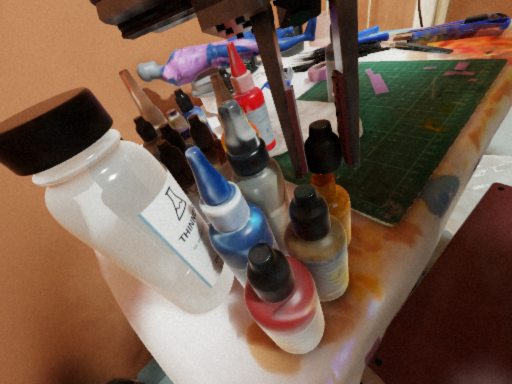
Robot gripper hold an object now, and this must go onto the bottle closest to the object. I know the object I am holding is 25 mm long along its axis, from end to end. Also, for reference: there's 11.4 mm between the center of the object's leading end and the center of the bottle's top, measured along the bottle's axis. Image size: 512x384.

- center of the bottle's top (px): [322, 178]
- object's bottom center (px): [324, 164]
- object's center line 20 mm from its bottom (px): [319, 132]
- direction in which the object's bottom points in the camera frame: [0.29, 0.75, 0.59]
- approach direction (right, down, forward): [0.28, 0.69, 0.66]
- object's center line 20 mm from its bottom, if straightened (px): [320, 133]
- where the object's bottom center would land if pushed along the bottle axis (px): [325, 179]

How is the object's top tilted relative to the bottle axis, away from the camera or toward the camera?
away

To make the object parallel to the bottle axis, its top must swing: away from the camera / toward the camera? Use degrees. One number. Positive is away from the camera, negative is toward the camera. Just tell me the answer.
-5

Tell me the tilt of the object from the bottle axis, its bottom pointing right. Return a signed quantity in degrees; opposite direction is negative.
1

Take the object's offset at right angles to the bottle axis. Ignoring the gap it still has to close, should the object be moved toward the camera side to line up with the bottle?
No
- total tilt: 6 degrees
